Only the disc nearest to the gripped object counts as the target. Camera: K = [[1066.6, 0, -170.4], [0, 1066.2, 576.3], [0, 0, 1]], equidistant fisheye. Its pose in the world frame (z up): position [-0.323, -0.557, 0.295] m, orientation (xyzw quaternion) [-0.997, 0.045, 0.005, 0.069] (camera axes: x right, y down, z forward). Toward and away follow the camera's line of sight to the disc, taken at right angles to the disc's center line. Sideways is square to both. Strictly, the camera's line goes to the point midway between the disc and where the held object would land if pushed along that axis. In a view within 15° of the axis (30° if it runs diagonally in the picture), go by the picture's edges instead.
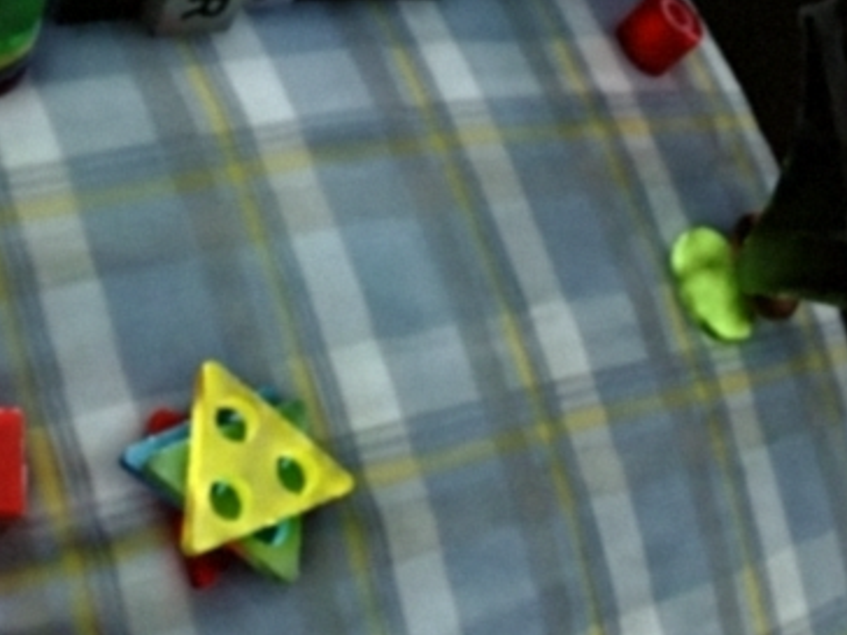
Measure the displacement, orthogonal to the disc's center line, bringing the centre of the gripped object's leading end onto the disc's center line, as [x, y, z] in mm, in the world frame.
[-24.8, -5.2, 0.0]
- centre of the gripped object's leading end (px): (762, 267)
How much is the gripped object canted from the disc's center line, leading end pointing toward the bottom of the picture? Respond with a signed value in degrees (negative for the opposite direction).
-12
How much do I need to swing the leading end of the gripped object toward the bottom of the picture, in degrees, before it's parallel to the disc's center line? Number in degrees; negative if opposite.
12
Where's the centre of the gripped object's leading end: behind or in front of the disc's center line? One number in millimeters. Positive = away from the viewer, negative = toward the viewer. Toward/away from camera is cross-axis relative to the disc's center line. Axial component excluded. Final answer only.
25.1
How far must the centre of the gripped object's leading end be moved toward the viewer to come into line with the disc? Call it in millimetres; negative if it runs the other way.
25.1
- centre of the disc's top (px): (719, 282)
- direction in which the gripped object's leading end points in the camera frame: [-0.04, -0.06, 1.00]
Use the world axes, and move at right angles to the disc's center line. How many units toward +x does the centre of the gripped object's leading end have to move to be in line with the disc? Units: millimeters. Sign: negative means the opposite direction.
-24.8
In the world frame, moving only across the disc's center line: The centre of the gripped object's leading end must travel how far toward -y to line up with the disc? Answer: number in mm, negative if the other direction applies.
5.2
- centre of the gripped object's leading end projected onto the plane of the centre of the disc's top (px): (752, 272)
